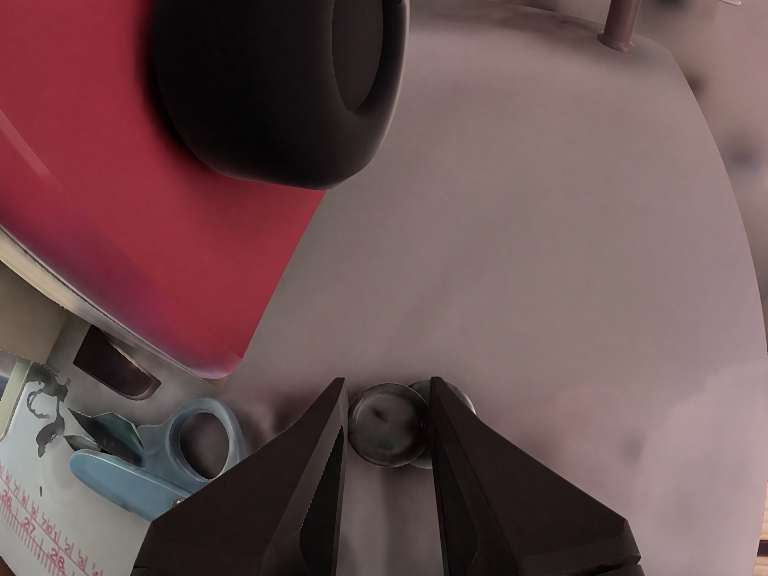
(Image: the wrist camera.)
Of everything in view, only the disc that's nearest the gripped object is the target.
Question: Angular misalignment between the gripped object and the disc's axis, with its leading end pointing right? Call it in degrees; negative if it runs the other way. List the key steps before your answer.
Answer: Leading end at [388, 425]
10 mm back along its center line: [388, 420]
If it were straight, that would be at [386, 420]
The difference has a component of 2.4 px right
At about 3.46 px/mm, that's 2.4 / 3.46 = 0.7 mm
Its tail end leans asin(0.7 / 10) = 4° that way, so its leading end points left
Final answer: -4

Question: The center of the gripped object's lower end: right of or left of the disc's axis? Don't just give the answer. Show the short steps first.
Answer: Leading end at [388, 425], disc at [431, 422]
Gap along the axis ≈ 3.5 mm
Pushed straight on, it lands at [389, 426]
Its miss has a component of 41.5 px left
Scale that way ≈ 3.12 px/mm
Offset = 41.5 / 3.12 = 13.3 mm
Final answer: left

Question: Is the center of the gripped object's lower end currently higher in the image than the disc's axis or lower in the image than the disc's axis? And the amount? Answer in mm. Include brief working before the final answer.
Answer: Leading end at [388, 425], disc at [431, 422]
Gap along the axis ≈ 3.5 mm
Pushed straight on, it lands at [389, 426]
Its miss has a component of 3.1 px down in the image
Scale that way ≈ 3.02 px/mm
Offset = 3.1 / 3.02 = 1.0 mm
Final answer: lower, 1.0 mm
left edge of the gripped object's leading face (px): [346, 425]
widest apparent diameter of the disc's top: 91 px
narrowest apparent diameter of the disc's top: 87 px
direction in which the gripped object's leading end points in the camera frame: [0.02, 0.48, 0.87]
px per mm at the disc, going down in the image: 3.0
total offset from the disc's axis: 13.3 mm
